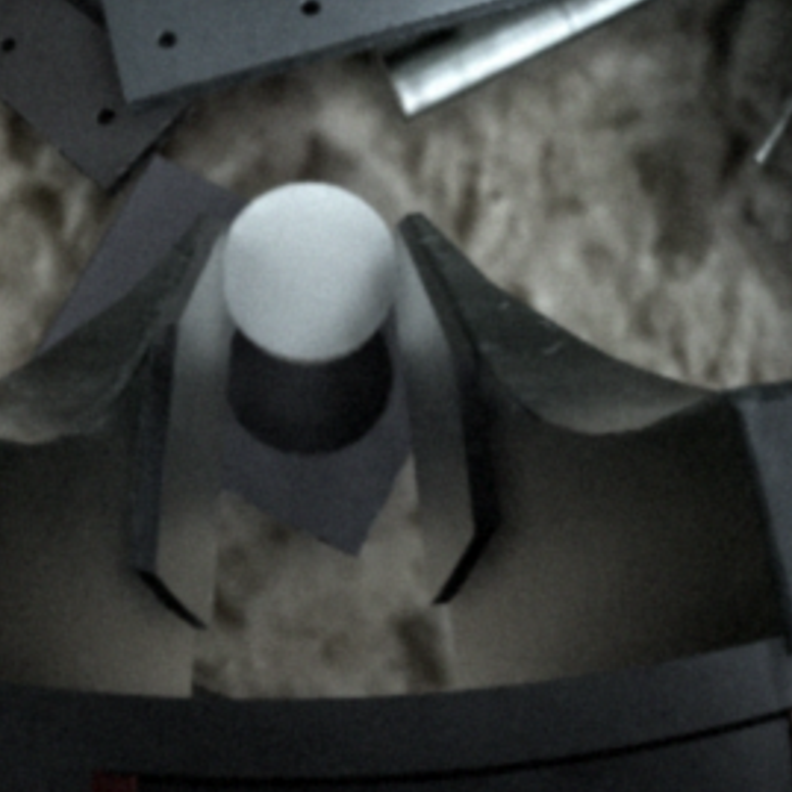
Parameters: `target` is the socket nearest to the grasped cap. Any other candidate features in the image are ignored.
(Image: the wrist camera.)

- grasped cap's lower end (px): [309, 282]
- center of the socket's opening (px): [307, 366]
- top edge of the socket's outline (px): [306, 279]
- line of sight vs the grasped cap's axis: 8 degrees
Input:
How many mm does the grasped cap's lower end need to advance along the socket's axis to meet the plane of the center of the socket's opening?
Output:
Can't tell exactly from nearly end-on: roughly 0 to 16 mm. A look from the side would settle it.
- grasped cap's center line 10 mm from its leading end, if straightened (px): [309, 268]
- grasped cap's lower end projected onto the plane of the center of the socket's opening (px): [309, 288]
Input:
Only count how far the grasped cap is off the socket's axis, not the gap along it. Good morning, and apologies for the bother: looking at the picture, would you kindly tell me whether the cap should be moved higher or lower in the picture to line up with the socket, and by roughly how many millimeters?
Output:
Lower, by 14.7 mm
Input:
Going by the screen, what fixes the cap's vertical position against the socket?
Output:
Bring it lower
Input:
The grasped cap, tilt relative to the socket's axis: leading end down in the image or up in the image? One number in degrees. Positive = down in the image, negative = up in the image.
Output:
-5
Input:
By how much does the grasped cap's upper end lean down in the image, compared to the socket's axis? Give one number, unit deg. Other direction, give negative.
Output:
5
